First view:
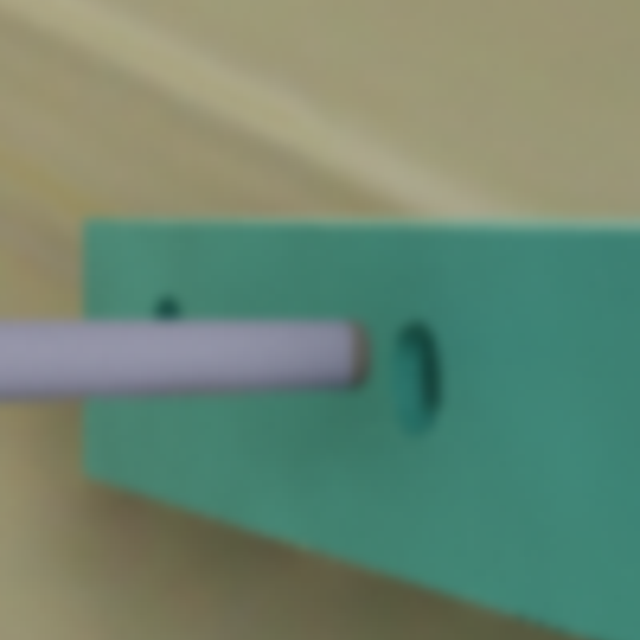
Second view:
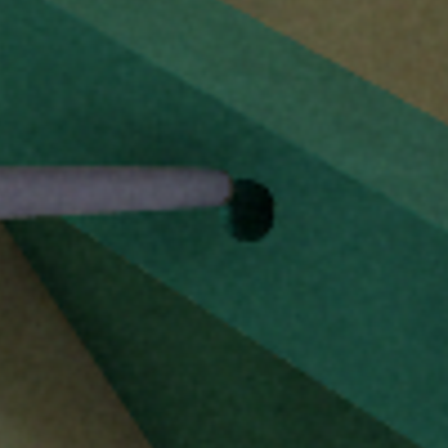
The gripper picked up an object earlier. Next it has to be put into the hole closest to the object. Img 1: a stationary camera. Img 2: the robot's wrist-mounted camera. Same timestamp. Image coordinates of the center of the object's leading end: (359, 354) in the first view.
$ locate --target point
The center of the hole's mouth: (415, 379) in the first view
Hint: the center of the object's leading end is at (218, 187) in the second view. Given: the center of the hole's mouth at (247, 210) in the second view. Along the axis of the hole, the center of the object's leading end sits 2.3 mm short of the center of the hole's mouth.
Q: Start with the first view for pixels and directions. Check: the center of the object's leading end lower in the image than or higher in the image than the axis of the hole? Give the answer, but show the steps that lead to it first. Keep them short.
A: Leading end at (359, 354), hole at (415, 379)
Gap along the axis ≈ 2.3 mm
Pushed straight in, it lands at (395, 353)
Its miss has a component of 26.1 px up in the image
Scale that way ≈ 17.46 px/mm
Offset = 26.1 / 17.46 = 1.5 mm
Answer: Higher
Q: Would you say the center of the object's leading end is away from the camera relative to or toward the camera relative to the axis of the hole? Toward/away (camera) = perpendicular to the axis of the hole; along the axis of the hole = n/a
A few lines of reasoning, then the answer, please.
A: The first view: leading end at (359, 354), hole at (415, 379)
The second view: leading end at (218, 187), hole at (247, 210)
Let g be the gap along the axis, d the offset away from the first view's camera, and s the offset downward in the first view
s ≈ -1.5 mm
In the first view it looks 3.2 mm out along the axis: 0.91 g + 0.42 d = 3.2
In the second view it looks 2.7 mm out along the axis: 0.55 g + 0.76 d + 0.36 s = 2.7
Solving: g = 2.3 mm, d = 2.6 mm
Answer: Away
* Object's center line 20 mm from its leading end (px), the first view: (24, 361)
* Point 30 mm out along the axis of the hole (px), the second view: (72, 215)
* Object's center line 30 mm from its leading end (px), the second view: (44, 191)
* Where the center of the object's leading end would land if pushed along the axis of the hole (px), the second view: (231, 187)
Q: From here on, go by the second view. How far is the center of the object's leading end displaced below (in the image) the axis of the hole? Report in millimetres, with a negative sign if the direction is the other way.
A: -2.5
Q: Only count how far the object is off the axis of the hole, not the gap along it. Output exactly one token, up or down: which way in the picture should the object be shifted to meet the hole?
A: down
